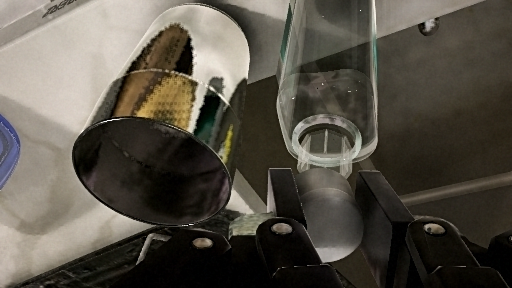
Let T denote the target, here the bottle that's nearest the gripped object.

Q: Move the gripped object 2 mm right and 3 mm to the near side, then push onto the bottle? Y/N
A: No. Swing the gripped object's back end 12 degrees left and 20 degrees to the far side, pivoting on its leading end. Then make that move, and push it straight on.

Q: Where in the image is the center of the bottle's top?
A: (324, 170)

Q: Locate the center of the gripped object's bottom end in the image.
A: (316, 198)

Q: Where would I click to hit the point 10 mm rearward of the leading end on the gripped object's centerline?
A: (322, 215)

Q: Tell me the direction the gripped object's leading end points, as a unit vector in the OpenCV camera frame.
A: [-0.06, -0.43, 0.90]

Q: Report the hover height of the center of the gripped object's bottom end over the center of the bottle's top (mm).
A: 10 mm

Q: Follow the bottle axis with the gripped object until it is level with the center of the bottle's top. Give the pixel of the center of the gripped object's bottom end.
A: (318, 175)

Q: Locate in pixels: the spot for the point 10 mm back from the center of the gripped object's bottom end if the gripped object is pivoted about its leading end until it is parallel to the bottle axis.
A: (314, 223)

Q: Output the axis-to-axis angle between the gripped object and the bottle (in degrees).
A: 23 degrees
